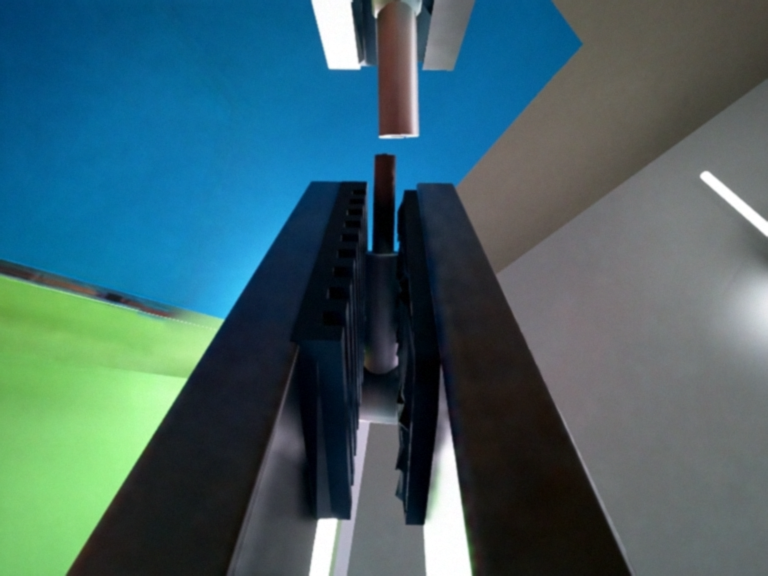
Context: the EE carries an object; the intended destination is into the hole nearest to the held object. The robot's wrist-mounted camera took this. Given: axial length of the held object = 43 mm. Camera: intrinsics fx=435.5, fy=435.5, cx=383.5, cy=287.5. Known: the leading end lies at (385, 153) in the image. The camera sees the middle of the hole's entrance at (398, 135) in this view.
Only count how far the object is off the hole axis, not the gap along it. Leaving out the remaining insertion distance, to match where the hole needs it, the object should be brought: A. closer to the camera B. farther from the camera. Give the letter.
B
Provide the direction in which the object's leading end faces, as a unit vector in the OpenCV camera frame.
[0.02, -0.98, -0.21]
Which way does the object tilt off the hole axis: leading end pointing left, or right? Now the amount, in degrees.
0 degrees
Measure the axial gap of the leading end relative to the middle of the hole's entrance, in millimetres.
3 mm
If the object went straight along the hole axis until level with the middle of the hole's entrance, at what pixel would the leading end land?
(385, 130)
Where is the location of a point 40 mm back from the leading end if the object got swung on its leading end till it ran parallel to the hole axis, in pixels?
(380, 401)
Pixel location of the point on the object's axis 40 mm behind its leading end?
(379, 402)
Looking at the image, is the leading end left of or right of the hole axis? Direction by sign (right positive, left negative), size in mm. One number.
-2
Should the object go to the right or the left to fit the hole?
It should go to the right.
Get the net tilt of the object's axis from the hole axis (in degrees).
1 degree
